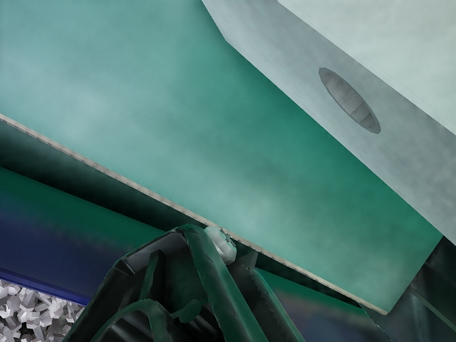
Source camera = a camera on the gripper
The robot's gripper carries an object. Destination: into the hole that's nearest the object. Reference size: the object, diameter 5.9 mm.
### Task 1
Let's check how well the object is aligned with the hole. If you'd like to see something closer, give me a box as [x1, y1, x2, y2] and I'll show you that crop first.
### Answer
[130, 20, 410, 300]
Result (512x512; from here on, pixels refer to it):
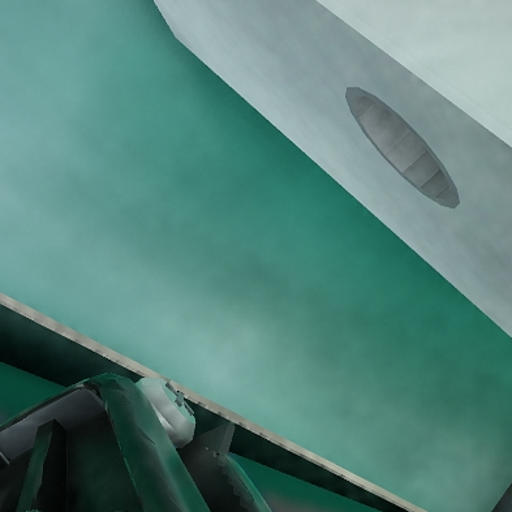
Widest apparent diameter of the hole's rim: 138 px
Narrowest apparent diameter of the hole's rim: 35 px
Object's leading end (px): (181, 397)
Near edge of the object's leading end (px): (175, 403)
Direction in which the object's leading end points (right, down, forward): [0.77, -0.64, -0.10]
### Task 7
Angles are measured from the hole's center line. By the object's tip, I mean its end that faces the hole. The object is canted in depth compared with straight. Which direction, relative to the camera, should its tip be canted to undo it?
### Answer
Away from the camera
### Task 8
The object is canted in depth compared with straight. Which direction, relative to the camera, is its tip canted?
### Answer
Toward the camera
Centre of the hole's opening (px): (400, 148)
